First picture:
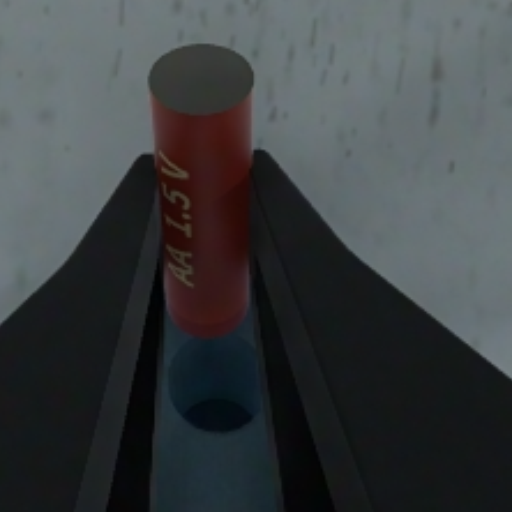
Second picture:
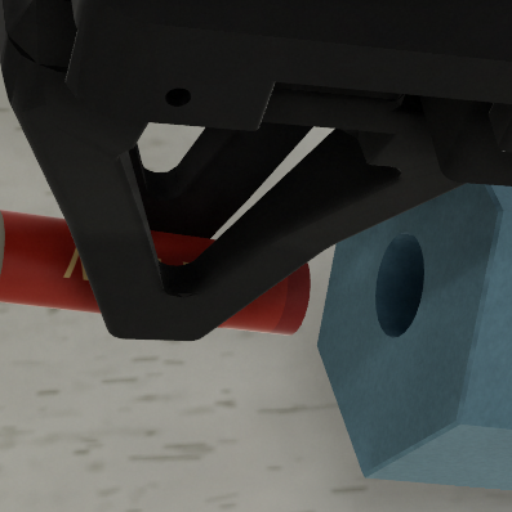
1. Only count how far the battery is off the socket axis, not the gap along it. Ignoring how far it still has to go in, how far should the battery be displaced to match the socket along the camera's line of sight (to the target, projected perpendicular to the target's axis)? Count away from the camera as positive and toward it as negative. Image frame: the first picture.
-3.9 mm
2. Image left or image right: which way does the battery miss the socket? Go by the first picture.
Image left
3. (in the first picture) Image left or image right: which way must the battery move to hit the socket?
Image right
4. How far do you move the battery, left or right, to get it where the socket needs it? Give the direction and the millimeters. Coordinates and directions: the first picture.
1.6 mm right
